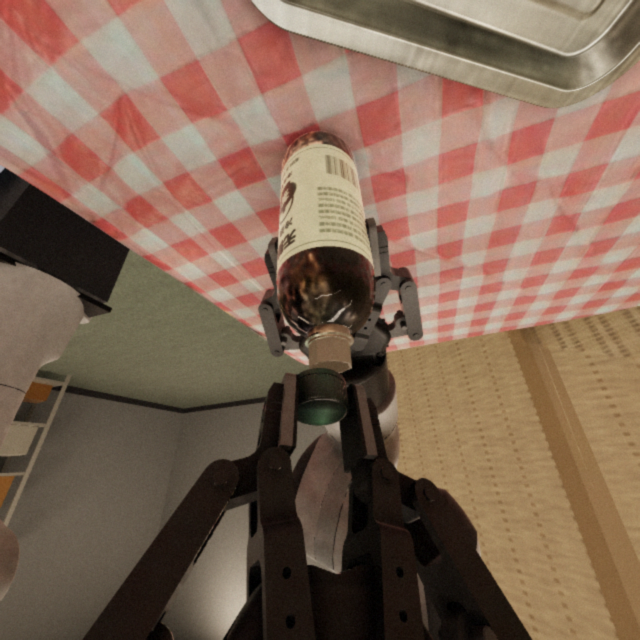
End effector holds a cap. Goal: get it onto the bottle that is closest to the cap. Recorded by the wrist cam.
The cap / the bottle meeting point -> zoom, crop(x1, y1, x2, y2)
crop(270, 330, 390, 450)
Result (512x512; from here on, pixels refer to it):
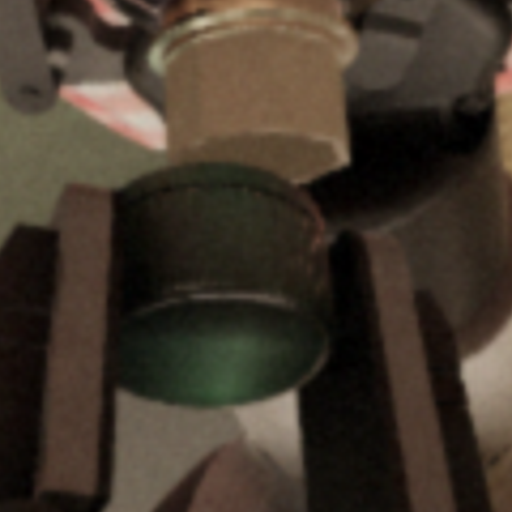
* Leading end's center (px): (207, 231)
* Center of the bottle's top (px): (259, 160)
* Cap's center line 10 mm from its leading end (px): (210, 300)
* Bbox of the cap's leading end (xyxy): [93, 160, 322, 294]
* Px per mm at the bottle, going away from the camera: 2.5
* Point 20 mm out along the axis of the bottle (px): (268, 317)
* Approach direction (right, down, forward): [-0.04, -0.87, 0.48]
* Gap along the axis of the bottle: 8.3 mm
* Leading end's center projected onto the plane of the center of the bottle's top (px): (205, 170)
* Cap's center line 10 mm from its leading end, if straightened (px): (210, 310)
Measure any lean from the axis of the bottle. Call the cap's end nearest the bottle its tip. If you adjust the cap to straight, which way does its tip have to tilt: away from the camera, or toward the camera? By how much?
Toward the camera, 20 degrees
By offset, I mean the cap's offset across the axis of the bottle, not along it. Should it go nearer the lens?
Yes
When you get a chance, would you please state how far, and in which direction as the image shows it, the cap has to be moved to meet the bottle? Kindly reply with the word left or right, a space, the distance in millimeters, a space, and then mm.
right 7.1 mm
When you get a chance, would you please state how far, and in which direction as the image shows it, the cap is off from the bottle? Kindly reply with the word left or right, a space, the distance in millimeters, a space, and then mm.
left 7.1 mm
